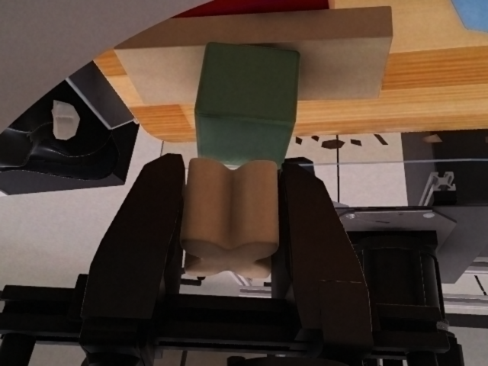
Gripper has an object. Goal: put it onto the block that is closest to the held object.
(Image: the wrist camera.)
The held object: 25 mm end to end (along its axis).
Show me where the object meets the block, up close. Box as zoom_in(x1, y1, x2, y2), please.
zoom_in(100, 60, 390, 350)
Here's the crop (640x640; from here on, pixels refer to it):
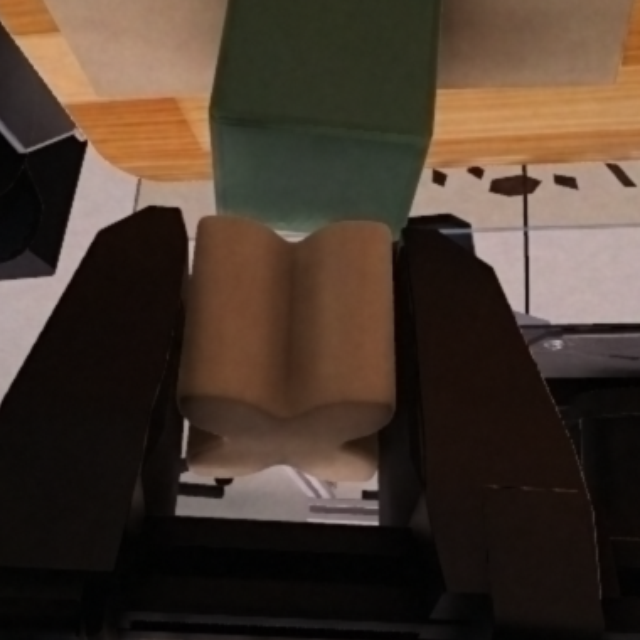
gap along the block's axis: 0.0132 m
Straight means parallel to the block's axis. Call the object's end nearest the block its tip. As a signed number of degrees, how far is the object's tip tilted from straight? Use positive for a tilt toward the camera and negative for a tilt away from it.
-7°
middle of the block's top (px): (312, 189)
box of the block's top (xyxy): [206, 116, 431, 248]
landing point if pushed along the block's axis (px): (301, 186)
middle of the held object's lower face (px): (291, 269)
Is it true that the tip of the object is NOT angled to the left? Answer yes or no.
no
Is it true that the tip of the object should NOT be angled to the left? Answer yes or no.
yes
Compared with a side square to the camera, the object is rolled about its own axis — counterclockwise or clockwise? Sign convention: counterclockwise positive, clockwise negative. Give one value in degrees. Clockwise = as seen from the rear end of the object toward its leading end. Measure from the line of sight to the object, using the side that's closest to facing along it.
0
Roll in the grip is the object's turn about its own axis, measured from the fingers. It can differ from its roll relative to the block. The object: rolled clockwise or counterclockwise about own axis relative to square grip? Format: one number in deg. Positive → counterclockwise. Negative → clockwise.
2
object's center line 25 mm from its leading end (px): (283, 443)
